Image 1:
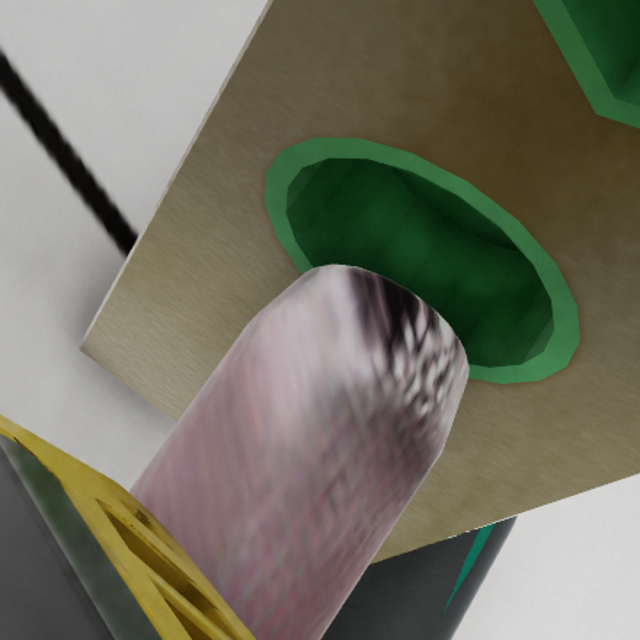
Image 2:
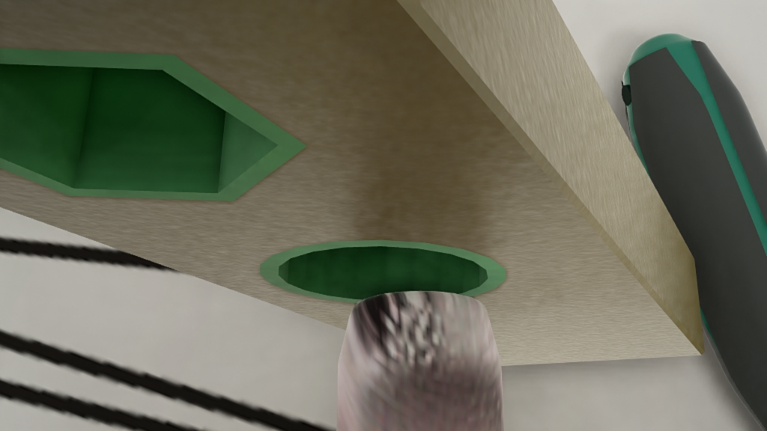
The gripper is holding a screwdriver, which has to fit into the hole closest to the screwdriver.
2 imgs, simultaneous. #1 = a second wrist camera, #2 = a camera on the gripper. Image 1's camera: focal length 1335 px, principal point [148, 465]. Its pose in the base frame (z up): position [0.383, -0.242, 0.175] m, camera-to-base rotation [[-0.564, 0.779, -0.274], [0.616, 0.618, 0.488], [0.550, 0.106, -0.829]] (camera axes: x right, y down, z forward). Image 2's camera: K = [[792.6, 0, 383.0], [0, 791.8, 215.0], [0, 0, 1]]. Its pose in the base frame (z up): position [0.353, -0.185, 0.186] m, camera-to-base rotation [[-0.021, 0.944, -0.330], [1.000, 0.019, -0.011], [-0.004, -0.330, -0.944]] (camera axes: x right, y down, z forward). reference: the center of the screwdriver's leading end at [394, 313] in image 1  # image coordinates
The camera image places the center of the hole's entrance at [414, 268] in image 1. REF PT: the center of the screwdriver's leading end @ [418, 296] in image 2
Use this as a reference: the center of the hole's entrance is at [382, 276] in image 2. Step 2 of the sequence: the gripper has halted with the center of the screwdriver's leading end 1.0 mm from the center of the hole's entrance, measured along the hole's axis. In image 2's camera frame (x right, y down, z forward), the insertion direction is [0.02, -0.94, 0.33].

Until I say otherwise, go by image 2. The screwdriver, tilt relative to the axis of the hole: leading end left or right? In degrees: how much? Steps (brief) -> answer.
Leading end at [418, 296]
10 mm back along its center line: [419, 380]
If it were straight, that would be at [418, 379]
The difference has a component of 1.6 px right
At about 8.57 px/mm, that's 1.6 / 8.57 = 0.2 mm
Its rear end leans asin(0.2 / 10) = 1° that way, so its leading end points left
Answer: 1° left

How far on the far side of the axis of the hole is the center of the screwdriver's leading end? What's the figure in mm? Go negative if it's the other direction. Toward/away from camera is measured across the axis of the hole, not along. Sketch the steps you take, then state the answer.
Image 2: leading end at [418, 296], hole at [382, 276]
Image 1: leading end at [394, 313], hole at [414, 268]
Let g be the gap along the axis, d the offset away from image 2's camera, and s the offset to the right in image 2
s ≈ 4.3 mm
In image 2 it looks 2.2 mm out along the axis: 0.97 g + 0.26 d - 0.01 s = 2.2
In image 1 it looks 0.8 mm across the axis (right is positive): -0.57 d + 0.82 s = 0.8
Solving: g = 1.0 mm, d = 4.8 mm
Answer: 4.8

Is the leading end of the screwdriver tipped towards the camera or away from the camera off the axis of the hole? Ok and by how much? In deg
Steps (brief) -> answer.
Leading end at [418, 296]
10 mm back along its center line: [419, 380]
If it were straight, that would be at [418, 379]
The difference has a component of 0.3 px away from the camera
At about 1.17 px/mm, that's 0.3 / 1.17 = 0.3 mm
Its rear end leans asin(0.3 / 10) = 2° that way, so its leading end points towards the camera
Answer: 2° towards
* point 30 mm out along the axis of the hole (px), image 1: [207, 568]
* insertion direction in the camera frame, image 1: [0.56, -0.78, 0.27]
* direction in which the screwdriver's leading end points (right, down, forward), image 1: [0.56, -0.79, 0.25]
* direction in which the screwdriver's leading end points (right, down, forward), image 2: [0.00, -0.95, 0.31]
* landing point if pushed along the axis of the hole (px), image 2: [418, 287]
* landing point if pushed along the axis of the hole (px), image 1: [400, 304]
